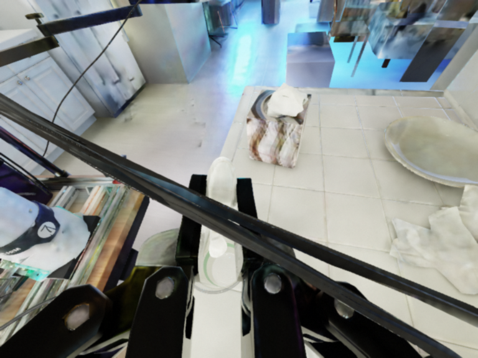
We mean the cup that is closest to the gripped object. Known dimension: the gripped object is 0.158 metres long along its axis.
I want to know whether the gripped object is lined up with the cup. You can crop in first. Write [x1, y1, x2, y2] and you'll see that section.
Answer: [120, 148, 330, 358]
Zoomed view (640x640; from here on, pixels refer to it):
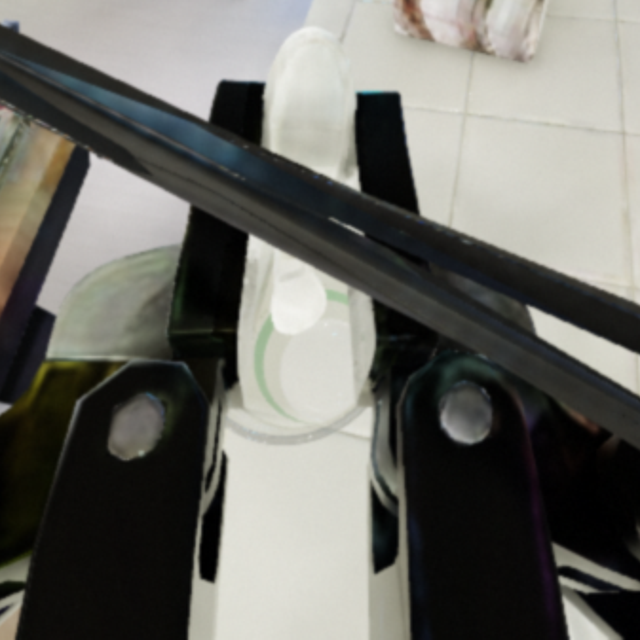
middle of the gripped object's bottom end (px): (288, 332)
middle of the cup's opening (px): (292, 316)
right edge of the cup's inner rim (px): (396, 314)
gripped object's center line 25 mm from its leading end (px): (289, 314)
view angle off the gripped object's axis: 12°
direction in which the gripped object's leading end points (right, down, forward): [-0.13, 0.56, 0.82]
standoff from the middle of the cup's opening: 49.6 mm
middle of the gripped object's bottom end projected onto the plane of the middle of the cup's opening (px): (311, 363)
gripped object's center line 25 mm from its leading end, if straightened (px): (272, 311)
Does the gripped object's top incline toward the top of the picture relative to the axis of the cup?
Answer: no
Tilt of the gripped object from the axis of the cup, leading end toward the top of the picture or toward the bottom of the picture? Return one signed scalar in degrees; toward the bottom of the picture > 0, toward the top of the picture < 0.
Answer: -2
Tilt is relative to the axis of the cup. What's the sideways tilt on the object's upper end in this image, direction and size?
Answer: Right, 12°
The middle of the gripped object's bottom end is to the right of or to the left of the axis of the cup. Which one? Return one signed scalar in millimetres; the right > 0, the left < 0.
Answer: +9.6
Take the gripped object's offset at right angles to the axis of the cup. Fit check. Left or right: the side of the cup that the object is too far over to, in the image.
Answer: Right
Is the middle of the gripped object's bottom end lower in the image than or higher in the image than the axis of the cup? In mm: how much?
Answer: lower, 18.8 mm
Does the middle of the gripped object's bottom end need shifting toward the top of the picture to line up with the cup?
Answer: yes
